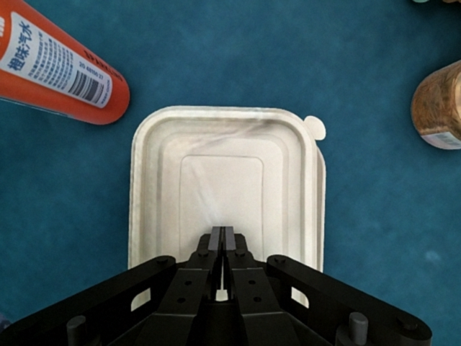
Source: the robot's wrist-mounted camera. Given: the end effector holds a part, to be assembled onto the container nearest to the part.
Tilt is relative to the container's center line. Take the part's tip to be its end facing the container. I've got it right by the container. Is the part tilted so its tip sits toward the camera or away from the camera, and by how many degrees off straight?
Tip away from the camera, 3.1°
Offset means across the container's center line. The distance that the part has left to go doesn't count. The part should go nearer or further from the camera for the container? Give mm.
Further, 13.9 mm.
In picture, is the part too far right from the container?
No
